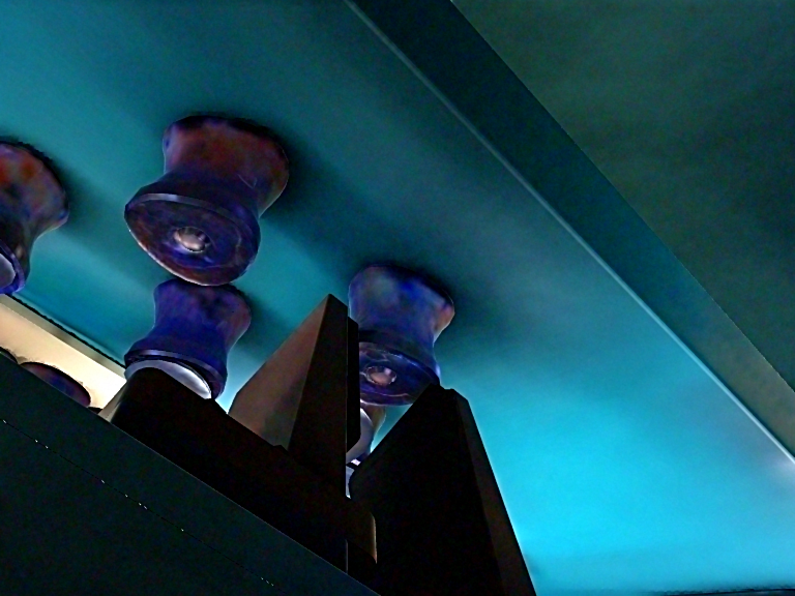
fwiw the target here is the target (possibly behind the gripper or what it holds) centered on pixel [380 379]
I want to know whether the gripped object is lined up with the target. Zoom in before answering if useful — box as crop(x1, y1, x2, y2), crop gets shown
crop(190, 226, 560, 596)
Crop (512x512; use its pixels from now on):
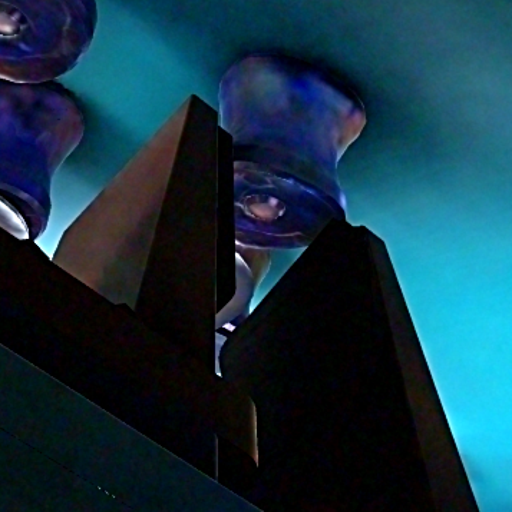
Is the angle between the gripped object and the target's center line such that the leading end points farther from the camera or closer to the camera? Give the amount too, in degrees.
Farther, 18 degrees
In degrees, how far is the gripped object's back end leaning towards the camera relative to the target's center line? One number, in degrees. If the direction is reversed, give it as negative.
18
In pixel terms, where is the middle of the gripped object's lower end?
(180, 279)
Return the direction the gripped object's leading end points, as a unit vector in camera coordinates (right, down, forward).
[0.12, -0.55, 0.83]
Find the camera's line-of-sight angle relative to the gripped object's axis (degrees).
45 degrees
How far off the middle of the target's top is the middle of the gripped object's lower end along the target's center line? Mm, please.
13.7 mm
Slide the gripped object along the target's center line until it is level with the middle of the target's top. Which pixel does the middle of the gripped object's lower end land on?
(202, 197)
